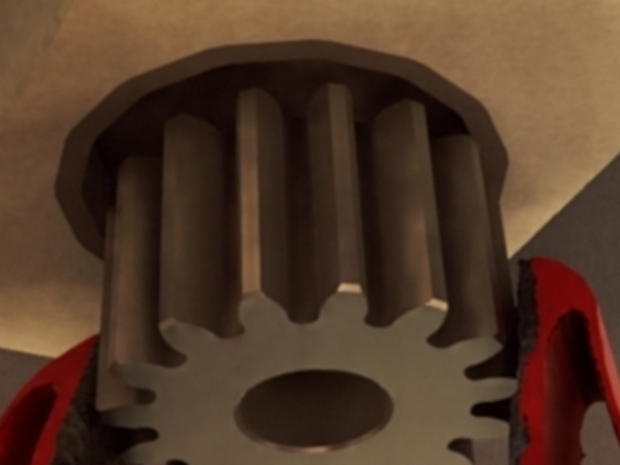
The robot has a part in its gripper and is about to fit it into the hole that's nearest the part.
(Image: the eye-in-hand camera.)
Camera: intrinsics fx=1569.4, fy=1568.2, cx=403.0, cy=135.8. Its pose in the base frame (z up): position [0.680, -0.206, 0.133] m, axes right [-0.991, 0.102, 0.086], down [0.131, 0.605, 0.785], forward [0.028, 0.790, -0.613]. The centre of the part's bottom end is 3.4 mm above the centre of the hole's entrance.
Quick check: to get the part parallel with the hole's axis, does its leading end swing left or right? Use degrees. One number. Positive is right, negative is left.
0
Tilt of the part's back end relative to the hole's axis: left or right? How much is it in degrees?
0°
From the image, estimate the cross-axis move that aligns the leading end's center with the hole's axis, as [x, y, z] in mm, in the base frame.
[2.0, -0.1, 0.0]
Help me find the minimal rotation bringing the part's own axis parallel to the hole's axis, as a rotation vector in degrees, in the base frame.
[-3, 0, 0]
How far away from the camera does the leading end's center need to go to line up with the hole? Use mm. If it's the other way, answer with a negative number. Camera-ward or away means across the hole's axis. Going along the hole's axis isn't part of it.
0
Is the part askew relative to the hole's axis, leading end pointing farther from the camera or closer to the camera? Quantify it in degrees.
3° farther
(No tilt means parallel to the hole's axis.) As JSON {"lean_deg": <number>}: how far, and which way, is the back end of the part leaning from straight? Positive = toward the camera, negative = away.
{"lean_deg": 3}
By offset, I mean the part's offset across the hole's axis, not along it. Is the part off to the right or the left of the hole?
It's off to the right.
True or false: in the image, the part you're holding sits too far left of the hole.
False
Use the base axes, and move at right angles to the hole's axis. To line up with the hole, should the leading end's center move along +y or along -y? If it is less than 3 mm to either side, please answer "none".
none
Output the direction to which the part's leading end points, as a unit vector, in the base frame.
[0.00, 0.05, -1.00]
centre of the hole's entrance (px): (284, 189)
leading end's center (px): (304, 212)
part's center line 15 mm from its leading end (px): (309, 326)
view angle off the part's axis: 52°
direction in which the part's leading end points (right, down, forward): [-0.08, -0.75, 0.65]
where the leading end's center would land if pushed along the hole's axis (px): (303, 187)
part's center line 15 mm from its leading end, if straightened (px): (311, 330)
